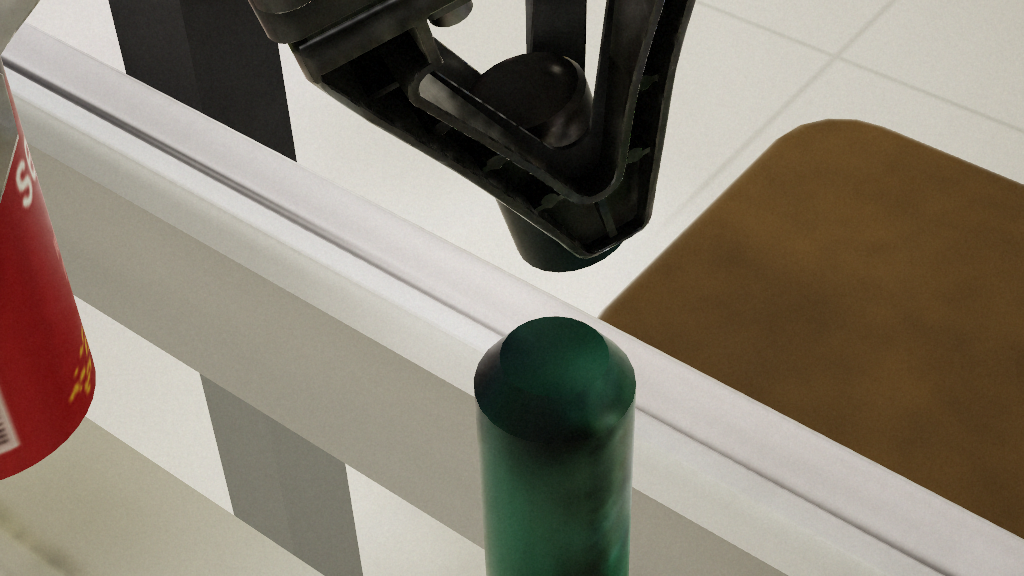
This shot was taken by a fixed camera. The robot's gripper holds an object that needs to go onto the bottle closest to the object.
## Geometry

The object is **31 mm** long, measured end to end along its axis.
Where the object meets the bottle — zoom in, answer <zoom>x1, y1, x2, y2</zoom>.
<zoom>310, 6, 880, 576</zoom>
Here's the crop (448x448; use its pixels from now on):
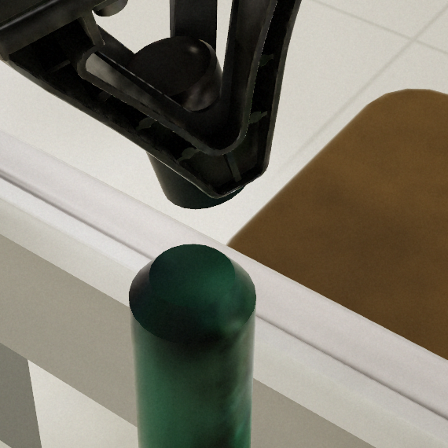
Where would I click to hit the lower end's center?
(207, 173)
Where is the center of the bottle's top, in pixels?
(192, 274)
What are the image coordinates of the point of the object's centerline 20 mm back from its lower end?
(181, 107)
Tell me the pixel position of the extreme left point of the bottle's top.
(145, 274)
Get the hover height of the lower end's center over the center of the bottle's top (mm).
15.9
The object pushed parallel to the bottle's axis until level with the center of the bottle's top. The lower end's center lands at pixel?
(207, 225)
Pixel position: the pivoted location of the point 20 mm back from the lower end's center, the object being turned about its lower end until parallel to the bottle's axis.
(207, 103)
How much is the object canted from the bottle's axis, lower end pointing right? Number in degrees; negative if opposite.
16
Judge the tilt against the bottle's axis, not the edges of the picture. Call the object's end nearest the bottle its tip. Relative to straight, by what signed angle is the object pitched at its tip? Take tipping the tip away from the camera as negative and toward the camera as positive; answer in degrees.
-2°
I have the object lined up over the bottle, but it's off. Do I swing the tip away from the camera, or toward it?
Toward the camera.
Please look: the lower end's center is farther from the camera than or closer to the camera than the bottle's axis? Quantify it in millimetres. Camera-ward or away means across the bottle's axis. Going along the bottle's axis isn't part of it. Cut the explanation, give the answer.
15.4 mm farther
